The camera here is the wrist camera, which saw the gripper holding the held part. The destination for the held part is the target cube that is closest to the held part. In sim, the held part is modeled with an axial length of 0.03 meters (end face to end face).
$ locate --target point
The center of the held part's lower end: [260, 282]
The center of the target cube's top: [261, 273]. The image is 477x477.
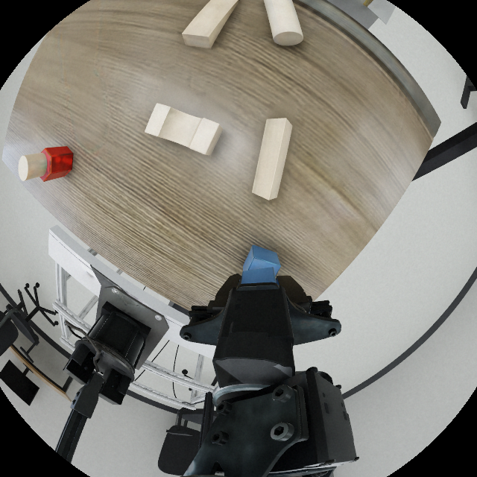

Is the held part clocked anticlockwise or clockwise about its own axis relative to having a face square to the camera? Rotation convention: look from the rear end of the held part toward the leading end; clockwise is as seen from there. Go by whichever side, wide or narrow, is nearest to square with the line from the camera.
Anticlockwise

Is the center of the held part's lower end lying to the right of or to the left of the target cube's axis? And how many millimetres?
Left, 2.6 mm

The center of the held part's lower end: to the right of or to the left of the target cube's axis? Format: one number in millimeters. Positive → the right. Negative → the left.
-2.6

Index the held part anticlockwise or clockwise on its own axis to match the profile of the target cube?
Clockwise

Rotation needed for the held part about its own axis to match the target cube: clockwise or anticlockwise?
Clockwise

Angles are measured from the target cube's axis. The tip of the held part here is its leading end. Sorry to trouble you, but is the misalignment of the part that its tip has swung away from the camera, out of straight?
Yes

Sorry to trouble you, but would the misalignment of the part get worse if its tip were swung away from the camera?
Yes
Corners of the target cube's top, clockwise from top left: [253, 256], [281, 266], [269, 289], [242, 281]
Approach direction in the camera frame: [0.02, -0.39, 0.92]
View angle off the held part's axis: 29°
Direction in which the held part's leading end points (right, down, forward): [0.10, -0.27, 0.96]
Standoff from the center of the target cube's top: 14.1 mm
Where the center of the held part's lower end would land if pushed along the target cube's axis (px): [259, 273]
